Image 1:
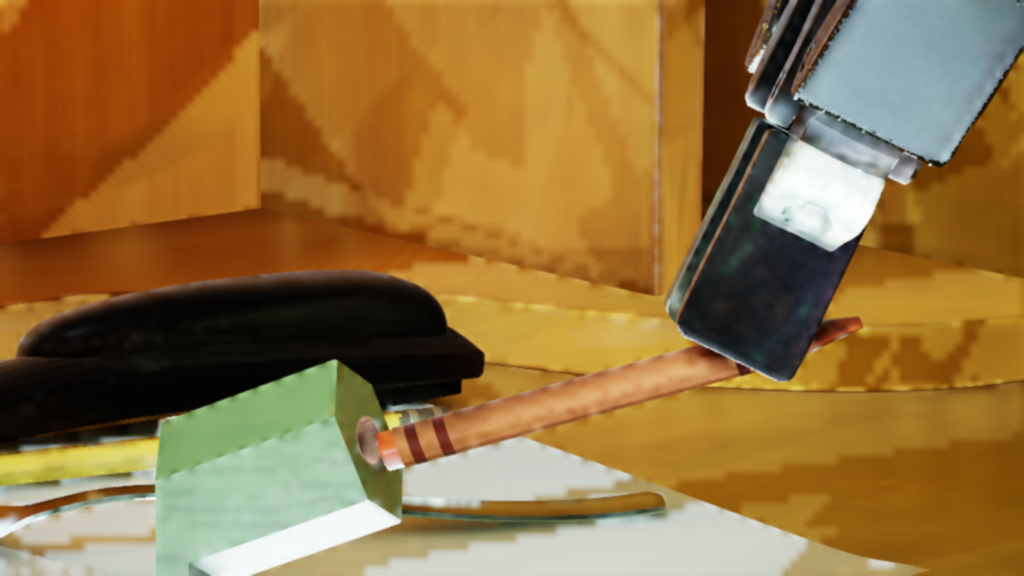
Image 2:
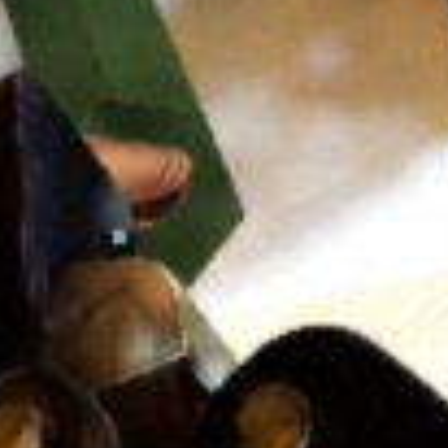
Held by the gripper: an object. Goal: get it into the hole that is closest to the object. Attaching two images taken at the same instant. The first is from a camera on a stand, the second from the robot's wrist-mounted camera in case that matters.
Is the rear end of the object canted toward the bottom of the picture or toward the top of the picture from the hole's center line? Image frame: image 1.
Down
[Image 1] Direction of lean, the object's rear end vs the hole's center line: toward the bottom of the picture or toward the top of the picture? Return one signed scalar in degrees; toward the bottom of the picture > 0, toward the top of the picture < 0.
+4
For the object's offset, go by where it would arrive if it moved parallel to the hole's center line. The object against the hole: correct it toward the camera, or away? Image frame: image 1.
away
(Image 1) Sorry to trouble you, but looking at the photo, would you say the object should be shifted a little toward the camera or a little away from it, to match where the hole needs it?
away
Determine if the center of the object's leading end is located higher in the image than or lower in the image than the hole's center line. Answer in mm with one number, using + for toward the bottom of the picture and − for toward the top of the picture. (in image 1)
+3
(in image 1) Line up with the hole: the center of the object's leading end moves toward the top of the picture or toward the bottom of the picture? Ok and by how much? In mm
Up, 3 mm
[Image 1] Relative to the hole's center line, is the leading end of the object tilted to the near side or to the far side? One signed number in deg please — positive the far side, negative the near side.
-15
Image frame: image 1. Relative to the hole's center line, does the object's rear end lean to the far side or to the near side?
Far side
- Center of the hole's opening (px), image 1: (369, 440)
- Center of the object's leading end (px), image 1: (380, 452)
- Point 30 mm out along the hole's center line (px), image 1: (529, 383)
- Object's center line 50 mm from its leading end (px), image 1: (664, 374)
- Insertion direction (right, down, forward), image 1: [-0.91, 0.33, 0.25]
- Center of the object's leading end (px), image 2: (154, 174)
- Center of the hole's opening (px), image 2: (139, 197)
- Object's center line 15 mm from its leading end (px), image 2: (117, 172)
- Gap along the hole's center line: 2 mm
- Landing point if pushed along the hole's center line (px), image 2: (154, 174)
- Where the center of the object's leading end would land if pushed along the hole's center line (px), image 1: (369, 456)
